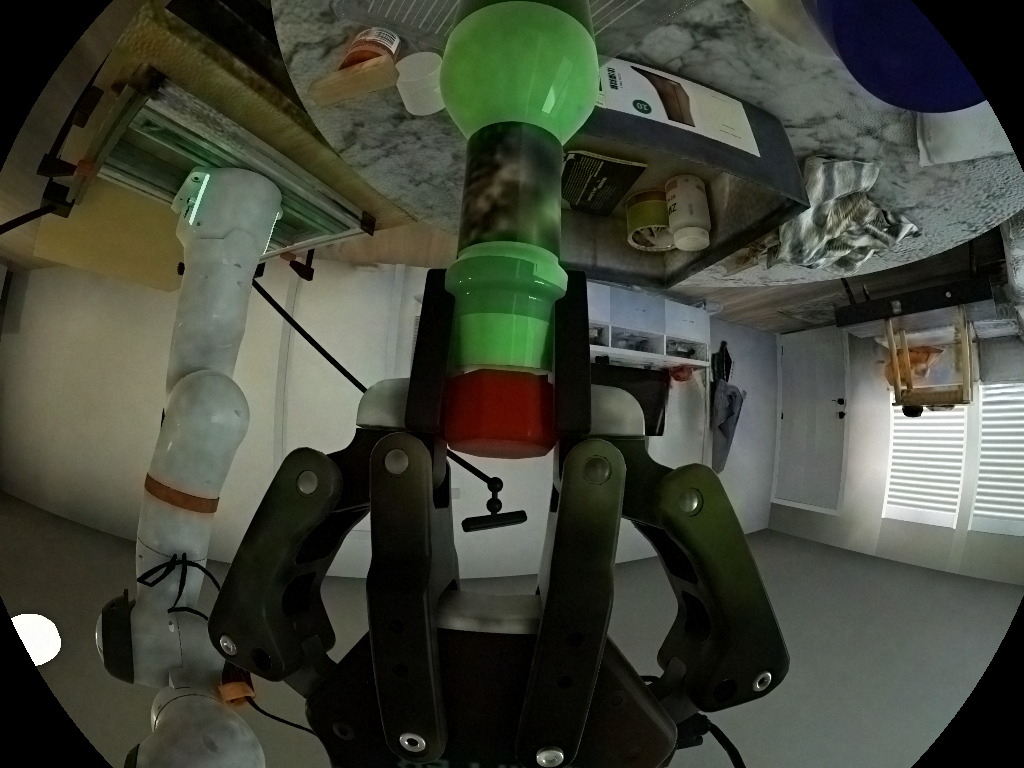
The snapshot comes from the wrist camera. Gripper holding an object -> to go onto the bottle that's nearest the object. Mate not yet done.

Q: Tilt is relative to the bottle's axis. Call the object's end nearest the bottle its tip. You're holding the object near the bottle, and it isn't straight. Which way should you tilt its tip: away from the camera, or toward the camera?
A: toward
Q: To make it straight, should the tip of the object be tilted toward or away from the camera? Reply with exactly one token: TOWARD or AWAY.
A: TOWARD
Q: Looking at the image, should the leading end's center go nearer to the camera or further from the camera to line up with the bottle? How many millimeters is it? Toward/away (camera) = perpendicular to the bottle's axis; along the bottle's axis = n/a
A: Nearer, 0.1 mm
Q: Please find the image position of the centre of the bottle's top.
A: [502, 370]
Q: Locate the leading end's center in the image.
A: [502, 390]
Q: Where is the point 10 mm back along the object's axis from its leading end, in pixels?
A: [500, 434]
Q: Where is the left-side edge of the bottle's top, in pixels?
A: [453, 368]
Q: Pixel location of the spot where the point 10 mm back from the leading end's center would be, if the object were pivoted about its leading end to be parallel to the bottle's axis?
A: [500, 435]
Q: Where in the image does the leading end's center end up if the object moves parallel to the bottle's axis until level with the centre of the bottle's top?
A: [503, 370]
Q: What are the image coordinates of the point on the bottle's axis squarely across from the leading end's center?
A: [501, 390]
